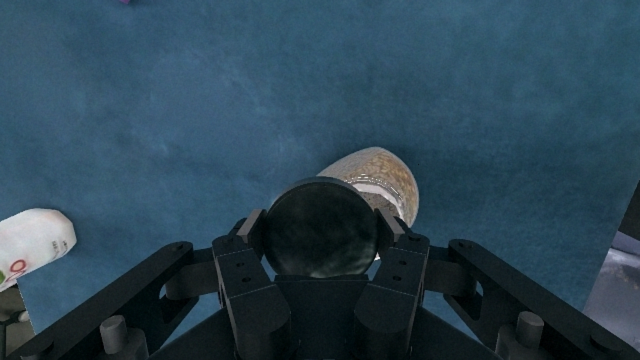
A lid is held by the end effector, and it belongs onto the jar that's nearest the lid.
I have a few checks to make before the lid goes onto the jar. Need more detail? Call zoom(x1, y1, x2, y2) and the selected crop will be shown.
zoom(240, 50, 510, 320)
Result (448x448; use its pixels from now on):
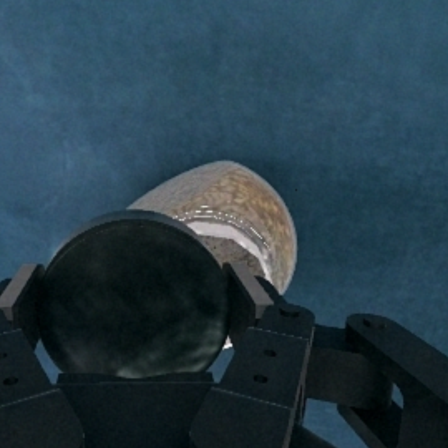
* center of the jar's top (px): [204, 294]
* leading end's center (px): [133, 296]
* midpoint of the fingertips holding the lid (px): [133, 290]
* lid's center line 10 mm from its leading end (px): [133, 309]
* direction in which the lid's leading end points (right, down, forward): [-0.01, -0.23, 0.97]
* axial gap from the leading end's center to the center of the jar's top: 30.0 mm
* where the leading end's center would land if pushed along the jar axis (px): [140, 262]
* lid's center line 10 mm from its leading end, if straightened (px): [130, 311]
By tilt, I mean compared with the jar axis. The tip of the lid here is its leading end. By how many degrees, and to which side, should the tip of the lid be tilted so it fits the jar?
6° to the right
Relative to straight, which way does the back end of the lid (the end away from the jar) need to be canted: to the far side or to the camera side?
Far side
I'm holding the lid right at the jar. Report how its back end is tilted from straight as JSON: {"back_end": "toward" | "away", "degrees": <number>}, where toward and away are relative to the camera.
{"back_end": "toward", "degrees": 4}
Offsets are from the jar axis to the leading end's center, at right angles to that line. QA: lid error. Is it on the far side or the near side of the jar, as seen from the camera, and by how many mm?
Near side, 13.7 mm
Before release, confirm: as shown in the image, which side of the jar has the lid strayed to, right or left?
Left
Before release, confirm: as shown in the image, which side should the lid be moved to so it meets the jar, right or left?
Right
